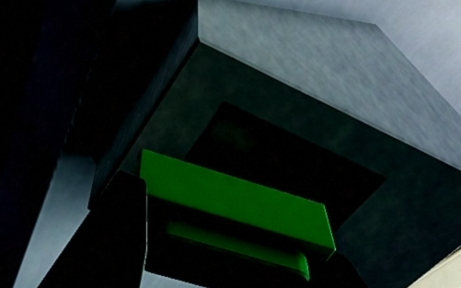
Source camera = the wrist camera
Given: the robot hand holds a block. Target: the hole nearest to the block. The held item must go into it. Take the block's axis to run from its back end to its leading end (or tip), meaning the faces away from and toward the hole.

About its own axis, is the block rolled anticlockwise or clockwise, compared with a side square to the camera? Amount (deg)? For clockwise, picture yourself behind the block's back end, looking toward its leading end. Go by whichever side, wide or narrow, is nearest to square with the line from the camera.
24° clockwise

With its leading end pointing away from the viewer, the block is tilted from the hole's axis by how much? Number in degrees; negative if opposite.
-2

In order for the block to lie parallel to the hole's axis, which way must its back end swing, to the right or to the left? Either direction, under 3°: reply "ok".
ok

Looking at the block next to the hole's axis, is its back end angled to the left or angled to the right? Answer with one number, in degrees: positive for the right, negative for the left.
-1

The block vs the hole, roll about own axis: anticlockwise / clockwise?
Anticlockwise

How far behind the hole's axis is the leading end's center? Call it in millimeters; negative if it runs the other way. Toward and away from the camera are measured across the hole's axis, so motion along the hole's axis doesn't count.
-7.8

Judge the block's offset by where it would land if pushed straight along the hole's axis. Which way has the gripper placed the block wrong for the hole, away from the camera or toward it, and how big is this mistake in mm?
Toward the camera, 7.8 mm.

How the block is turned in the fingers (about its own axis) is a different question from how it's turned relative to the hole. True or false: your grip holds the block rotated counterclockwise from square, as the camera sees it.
True

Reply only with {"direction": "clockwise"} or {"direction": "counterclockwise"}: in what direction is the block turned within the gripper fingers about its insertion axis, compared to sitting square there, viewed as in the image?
{"direction": "counterclockwise"}
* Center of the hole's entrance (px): [280, 175]
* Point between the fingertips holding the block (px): [204, 231]
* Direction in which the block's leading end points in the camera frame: [0.05, -0.63, 0.78]
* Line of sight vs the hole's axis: 43°
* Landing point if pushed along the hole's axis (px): [217, 147]
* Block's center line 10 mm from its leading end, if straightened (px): [221, 256]
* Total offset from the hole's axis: 12.8 mm
